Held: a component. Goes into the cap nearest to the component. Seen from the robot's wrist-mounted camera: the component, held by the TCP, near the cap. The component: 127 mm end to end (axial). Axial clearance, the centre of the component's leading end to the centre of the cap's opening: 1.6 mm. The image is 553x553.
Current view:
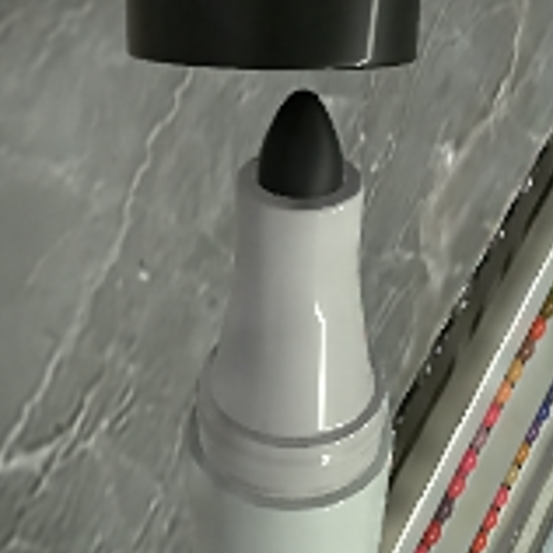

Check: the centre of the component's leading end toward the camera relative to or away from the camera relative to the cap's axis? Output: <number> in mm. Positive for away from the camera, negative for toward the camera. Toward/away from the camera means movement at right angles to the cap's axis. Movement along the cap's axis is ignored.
0.1
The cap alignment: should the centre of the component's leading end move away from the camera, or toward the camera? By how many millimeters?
toward, 0.1 mm
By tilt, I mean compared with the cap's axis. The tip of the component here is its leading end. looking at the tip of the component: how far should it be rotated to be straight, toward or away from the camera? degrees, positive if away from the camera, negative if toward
+17°
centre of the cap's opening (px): (272,56)
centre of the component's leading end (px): (303,90)
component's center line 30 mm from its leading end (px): (287,489)
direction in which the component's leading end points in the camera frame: [0.02, -0.82, -0.58]
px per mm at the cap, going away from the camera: 1.8
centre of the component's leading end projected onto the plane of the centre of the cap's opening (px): (304,56)
